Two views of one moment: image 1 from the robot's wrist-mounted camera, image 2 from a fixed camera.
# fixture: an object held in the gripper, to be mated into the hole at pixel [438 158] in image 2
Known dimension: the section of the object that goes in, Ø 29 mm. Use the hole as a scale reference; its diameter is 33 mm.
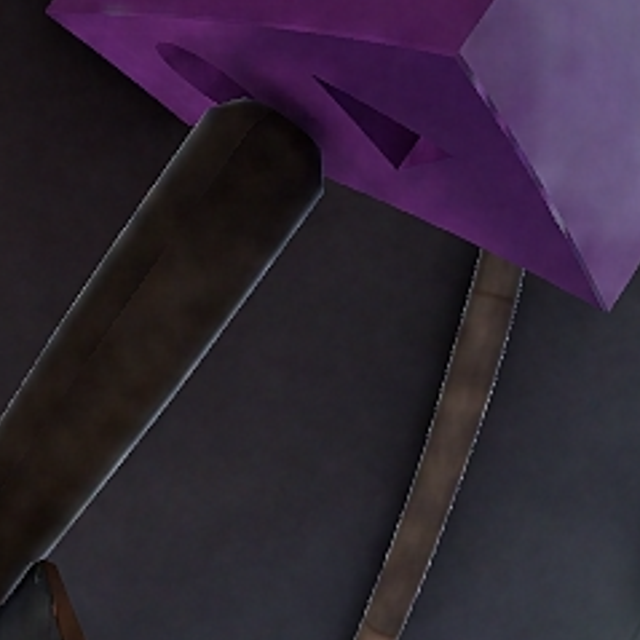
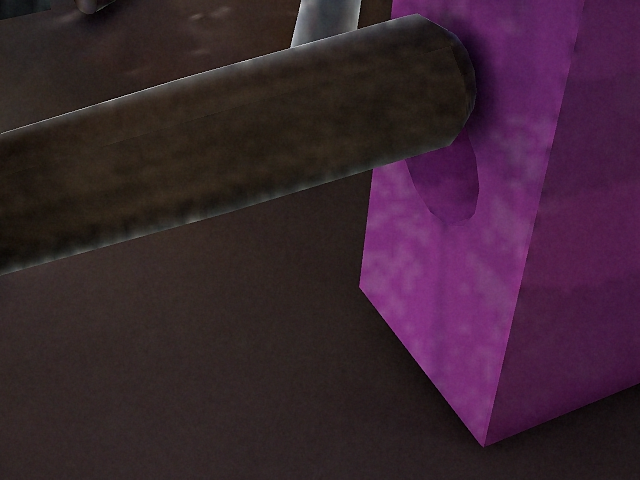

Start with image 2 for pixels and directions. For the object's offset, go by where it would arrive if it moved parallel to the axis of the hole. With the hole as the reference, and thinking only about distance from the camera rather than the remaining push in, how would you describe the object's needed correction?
Further from the camera
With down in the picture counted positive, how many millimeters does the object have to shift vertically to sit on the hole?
16.9 mm
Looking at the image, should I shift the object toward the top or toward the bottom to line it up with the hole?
Shift it toward the bottom of the image.
